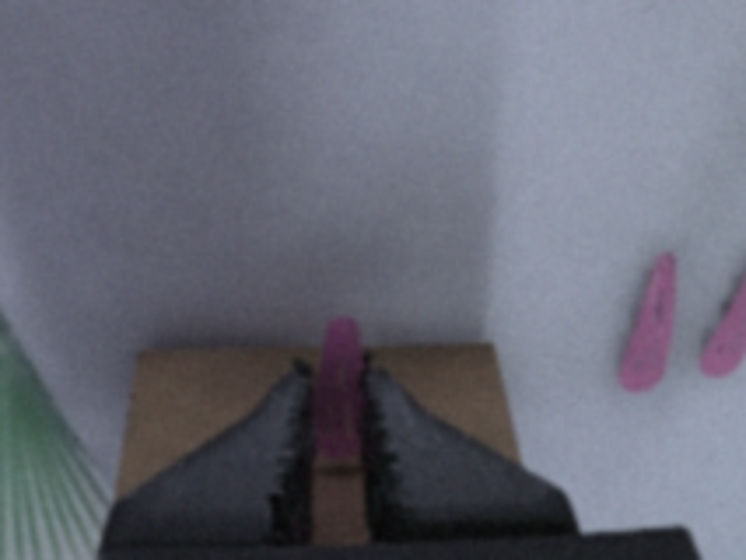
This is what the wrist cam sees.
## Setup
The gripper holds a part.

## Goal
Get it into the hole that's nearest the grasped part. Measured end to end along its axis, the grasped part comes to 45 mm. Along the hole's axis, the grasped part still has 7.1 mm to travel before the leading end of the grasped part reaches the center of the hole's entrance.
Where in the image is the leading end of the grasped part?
(336, 458)
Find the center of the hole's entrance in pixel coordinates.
(335, 471)
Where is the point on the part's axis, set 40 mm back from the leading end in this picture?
(342, 341)
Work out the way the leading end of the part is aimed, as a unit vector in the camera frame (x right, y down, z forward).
[-0.01, 0.64, 0.77]
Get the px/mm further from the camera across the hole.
3.5
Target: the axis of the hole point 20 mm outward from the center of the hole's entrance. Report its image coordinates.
(336, 408)
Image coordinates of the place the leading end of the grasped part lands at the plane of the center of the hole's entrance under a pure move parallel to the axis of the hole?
(336, 479)
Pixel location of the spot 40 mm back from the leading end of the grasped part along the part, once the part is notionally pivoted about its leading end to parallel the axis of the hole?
(337, 312)
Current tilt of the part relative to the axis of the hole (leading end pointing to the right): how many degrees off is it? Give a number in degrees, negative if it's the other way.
-1
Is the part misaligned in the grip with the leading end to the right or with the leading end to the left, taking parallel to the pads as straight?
Left
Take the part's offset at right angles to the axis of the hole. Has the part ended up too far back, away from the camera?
No
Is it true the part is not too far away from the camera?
Yes
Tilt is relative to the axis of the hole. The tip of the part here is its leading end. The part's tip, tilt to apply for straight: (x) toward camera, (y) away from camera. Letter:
x
